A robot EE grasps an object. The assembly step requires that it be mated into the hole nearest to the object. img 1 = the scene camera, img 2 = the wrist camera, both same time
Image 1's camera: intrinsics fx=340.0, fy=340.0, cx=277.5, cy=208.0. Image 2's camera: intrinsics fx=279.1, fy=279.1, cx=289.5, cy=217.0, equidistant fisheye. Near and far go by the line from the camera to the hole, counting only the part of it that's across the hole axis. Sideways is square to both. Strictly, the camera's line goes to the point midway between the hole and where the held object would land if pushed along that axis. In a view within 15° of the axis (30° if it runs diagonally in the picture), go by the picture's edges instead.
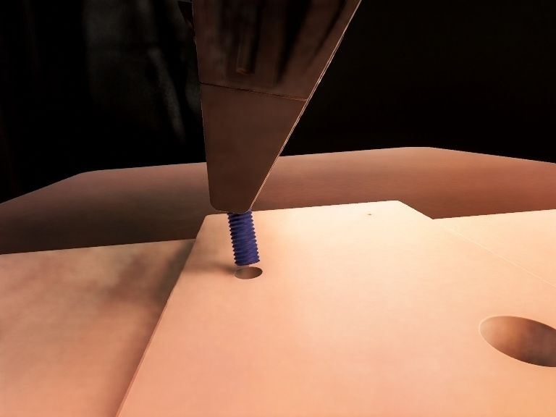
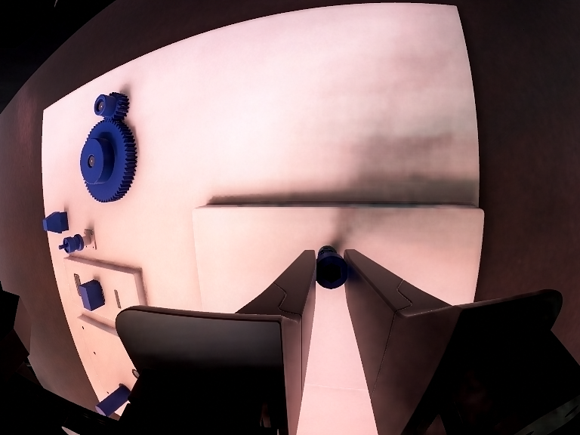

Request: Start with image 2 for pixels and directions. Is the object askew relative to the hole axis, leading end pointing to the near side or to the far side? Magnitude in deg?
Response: far side, 10°

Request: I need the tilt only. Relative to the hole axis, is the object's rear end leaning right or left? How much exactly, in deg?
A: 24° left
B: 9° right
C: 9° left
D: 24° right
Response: B

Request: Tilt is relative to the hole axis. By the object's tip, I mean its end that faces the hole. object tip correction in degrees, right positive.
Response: 9

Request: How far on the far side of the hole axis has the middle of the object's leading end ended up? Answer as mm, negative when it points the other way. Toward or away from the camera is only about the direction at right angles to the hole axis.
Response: 0
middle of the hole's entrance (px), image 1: (248, 272)
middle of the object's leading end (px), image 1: (247, 262)
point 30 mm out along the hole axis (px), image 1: (240, 180)
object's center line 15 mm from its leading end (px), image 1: (240, 216)
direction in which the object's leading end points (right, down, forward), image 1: [0.16, 0.99, 0.04]
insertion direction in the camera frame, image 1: [0.06, 0.96, 0.26]
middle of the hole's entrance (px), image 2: (327, 254)
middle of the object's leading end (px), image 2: (326, 257)
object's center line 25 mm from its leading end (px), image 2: (330, 270)
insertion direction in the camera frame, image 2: [0.28, -0.14, 0.95]
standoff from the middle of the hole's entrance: 3 mm
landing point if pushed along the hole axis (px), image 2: (327, 255)
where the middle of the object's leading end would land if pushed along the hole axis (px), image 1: (248, 272)
